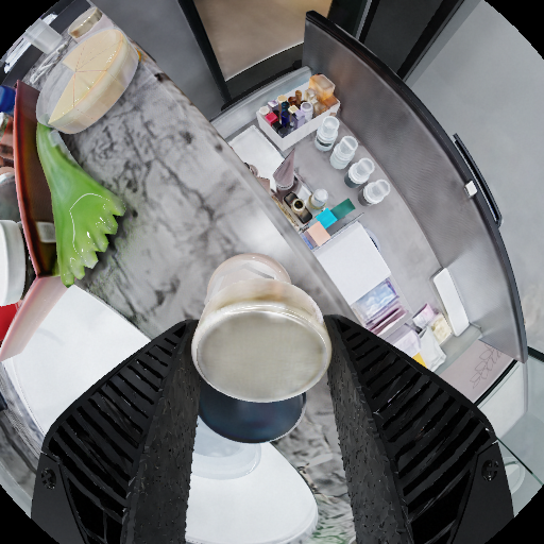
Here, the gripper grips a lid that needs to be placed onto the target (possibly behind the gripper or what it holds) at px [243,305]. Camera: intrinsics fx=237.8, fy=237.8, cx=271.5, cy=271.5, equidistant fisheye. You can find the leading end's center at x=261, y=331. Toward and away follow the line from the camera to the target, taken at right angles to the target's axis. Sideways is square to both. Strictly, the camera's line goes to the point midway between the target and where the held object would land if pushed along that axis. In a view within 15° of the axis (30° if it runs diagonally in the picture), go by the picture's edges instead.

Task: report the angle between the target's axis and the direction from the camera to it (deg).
16.7°

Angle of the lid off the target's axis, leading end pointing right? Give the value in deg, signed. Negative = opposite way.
-12.2

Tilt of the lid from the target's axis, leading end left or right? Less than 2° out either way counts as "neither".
Left

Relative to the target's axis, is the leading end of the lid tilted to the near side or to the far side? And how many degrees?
Near side, 15.6°

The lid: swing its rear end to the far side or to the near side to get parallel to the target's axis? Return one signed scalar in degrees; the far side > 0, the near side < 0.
-15.6
